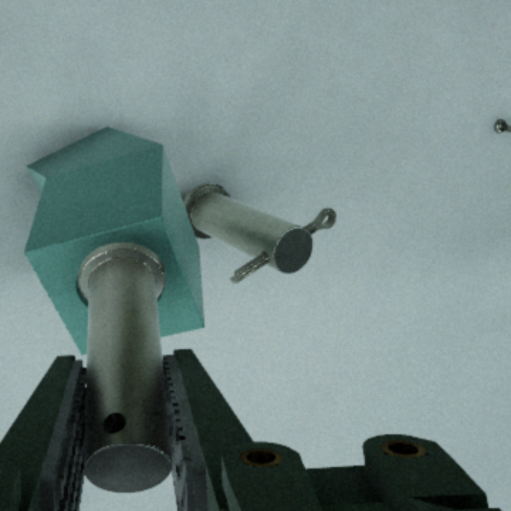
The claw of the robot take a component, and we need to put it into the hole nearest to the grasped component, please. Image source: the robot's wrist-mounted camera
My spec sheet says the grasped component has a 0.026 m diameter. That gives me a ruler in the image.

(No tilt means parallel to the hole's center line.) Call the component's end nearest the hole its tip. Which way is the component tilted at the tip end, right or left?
Left
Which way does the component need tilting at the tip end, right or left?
Right
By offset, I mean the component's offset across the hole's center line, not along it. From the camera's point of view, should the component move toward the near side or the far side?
Toward the far side.
